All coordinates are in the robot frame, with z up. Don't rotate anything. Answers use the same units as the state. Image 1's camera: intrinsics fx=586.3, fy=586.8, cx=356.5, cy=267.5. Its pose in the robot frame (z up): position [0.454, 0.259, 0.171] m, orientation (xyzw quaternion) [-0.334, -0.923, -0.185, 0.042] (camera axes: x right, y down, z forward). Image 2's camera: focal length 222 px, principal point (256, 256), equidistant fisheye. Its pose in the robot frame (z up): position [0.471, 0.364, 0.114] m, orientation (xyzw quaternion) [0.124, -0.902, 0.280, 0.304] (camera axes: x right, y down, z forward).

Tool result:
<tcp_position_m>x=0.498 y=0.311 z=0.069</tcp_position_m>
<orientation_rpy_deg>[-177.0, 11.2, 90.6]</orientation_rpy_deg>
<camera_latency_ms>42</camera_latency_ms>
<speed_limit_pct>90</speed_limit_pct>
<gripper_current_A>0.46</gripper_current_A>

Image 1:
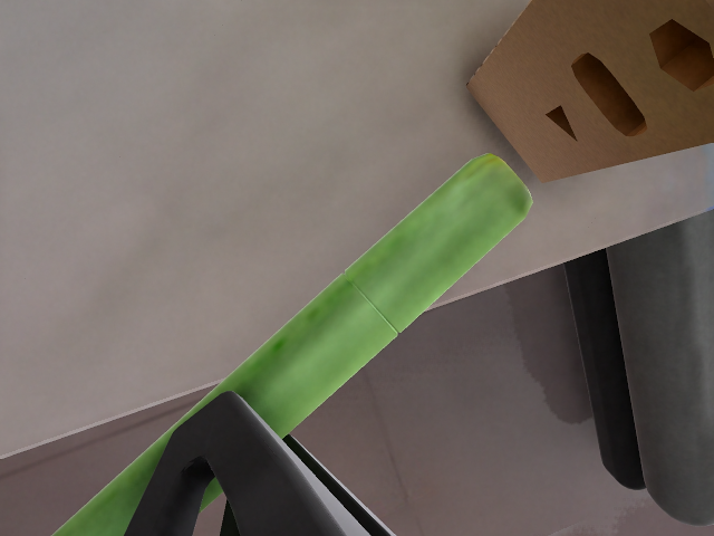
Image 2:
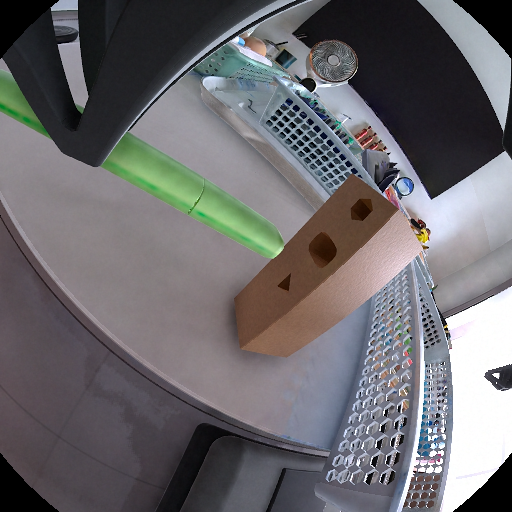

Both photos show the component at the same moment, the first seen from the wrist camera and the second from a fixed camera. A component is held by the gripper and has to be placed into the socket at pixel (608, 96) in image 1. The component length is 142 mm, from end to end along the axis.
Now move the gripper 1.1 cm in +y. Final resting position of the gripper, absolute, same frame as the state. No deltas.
x=0.498 y=0.322 z=0.069
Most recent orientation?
[-177.0, 11.2, 90.6]
